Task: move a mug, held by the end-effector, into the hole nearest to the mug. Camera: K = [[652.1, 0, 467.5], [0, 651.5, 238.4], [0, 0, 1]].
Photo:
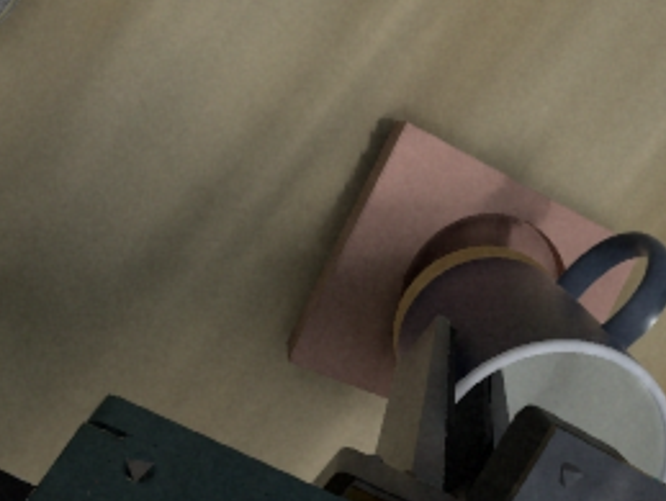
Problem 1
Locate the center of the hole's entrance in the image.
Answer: (487, 300)

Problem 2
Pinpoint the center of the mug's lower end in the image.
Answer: (482, 330)

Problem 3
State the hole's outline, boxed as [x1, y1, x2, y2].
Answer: [400, 213, 568, 384]

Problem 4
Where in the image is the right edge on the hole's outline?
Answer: (568, 293)

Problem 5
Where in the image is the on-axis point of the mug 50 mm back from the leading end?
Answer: (509, 384)

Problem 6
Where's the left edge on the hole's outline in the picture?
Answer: (399, 307)

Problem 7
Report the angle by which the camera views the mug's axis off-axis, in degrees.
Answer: 25.4 degrees

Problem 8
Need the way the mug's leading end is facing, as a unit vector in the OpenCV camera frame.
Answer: [-0.17, -0.25, 0.95]

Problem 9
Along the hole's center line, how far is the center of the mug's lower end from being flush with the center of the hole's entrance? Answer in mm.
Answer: Unclear at this size: probably 0 to 30 mm. A closer look would help.

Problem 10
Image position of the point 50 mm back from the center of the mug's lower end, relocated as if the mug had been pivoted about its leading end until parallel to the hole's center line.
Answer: (523, 374)

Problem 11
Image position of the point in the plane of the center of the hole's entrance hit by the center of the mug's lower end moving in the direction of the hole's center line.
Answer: (477, 326)

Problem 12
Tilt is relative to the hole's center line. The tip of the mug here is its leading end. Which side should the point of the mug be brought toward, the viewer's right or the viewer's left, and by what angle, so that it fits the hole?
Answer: The viewer's left, 6.1°

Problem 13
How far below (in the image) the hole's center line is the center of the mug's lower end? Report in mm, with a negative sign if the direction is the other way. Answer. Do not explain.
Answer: 11.5

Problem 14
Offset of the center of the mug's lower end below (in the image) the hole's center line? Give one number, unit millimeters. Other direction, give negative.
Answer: 11.5

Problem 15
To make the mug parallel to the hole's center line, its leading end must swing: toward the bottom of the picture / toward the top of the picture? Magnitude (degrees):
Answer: Down, 3.8 degrees

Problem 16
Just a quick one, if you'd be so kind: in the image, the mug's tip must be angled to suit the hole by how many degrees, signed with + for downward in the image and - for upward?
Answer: +3.8°

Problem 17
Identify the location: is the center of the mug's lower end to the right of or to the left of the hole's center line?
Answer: Left

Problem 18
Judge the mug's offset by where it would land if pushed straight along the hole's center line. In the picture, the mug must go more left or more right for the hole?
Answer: More right
